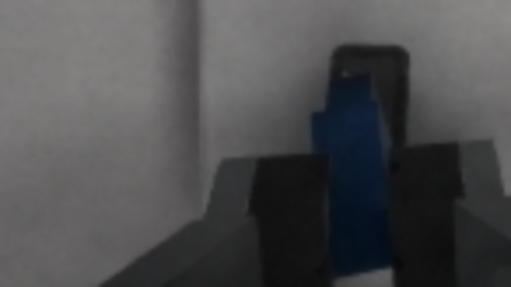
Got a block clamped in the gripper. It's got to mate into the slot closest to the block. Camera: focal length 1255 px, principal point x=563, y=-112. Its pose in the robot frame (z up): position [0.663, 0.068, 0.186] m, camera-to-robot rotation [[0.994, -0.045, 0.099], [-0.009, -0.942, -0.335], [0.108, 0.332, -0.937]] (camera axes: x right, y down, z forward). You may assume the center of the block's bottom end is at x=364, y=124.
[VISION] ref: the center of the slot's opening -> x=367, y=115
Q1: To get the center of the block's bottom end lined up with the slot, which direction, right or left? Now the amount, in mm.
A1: right, 0.5 mm
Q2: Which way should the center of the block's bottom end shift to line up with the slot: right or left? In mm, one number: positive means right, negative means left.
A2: 0.5
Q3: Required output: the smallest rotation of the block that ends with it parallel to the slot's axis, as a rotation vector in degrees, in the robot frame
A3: [-5, -1, 0]
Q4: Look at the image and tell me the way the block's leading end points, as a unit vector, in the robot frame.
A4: [-0.02, 0.10, -1.00]
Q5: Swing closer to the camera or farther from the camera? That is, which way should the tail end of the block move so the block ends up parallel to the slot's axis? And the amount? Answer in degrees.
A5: closer, 5 degrees
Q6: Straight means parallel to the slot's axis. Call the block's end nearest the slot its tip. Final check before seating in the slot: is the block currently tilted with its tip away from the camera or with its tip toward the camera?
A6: It is tilted with its tip 5° toward the camera.
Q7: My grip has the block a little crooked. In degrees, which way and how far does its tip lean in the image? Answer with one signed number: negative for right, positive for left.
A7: 2°
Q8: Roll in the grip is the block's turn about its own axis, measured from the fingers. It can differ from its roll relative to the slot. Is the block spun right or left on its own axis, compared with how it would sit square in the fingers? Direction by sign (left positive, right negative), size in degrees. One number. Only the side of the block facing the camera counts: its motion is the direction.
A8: 10
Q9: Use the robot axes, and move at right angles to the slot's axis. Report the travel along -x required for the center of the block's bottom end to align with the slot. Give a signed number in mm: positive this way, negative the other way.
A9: -0.5
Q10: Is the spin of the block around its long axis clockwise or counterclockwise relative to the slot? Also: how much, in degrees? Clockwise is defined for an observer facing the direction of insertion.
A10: counterclockwise, 15 degrees
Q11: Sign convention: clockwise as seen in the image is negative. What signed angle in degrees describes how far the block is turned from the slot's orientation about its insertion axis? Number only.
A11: 15
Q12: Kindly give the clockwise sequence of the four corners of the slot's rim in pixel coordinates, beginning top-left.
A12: x=343, y=57, x=395, y=58, x=391, y=170, x=341, y=170
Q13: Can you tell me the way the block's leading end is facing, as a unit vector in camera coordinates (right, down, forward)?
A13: [-0.13, -0.42, 0.90]
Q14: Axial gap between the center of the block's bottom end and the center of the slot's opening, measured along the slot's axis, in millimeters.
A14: 2.4 mm
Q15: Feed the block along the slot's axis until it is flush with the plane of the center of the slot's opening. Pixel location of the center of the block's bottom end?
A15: x=364, y=116
